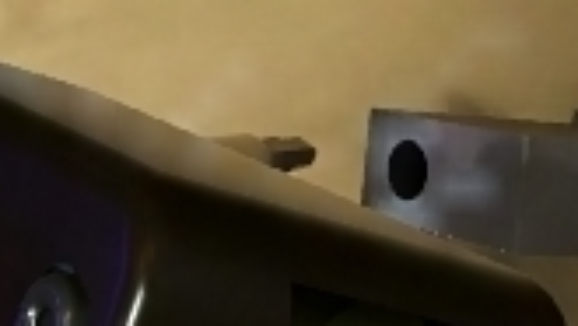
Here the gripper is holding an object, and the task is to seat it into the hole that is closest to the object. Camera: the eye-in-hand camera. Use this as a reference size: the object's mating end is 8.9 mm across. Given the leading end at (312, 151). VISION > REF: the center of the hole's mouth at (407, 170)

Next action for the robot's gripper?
Tilt the object's tail end 6° toward the top of the picture and 26° away from the viewer, pivoting on its leading end. Shift the object 2.0 mm toward the bottom of the picture and 10.4 mm toward the viewer. Then push it straight in.
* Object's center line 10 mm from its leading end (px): (283, 156)
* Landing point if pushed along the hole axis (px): (367, 155)
